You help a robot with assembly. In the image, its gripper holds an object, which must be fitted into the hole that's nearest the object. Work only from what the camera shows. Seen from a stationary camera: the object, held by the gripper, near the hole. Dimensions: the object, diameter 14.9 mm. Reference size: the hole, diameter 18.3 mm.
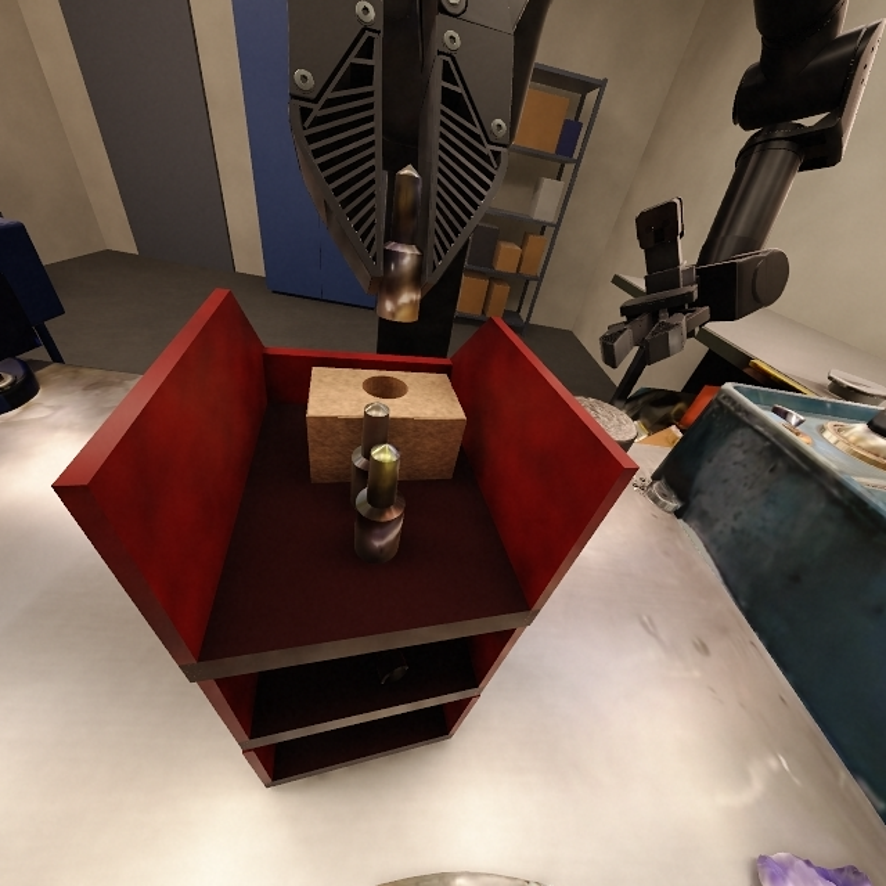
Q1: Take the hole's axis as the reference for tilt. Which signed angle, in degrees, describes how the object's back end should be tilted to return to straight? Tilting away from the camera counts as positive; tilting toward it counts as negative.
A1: -6°
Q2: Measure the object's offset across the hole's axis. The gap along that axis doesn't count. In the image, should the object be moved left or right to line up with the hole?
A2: Left
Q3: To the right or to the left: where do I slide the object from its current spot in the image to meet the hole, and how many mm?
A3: To the left, 2.1 mm
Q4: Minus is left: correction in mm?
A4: -2.1 mm
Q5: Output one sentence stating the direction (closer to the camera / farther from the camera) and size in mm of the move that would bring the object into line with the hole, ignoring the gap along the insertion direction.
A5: Move it 4.8 mm closer to the camera.
